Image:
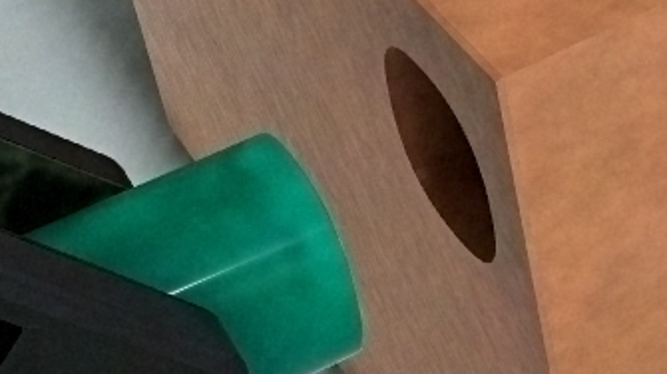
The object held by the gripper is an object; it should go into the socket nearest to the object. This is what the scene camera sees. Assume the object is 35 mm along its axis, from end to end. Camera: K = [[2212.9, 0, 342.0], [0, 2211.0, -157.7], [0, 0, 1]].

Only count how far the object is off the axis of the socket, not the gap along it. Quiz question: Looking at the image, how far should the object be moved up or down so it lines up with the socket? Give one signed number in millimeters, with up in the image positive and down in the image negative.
+2 mm
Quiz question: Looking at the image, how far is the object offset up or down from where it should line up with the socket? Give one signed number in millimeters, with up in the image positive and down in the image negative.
-2 mm
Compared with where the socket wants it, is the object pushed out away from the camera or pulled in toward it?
Pulled in
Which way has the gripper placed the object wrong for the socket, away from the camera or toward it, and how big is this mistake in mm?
Toward the camera, 6 mm.
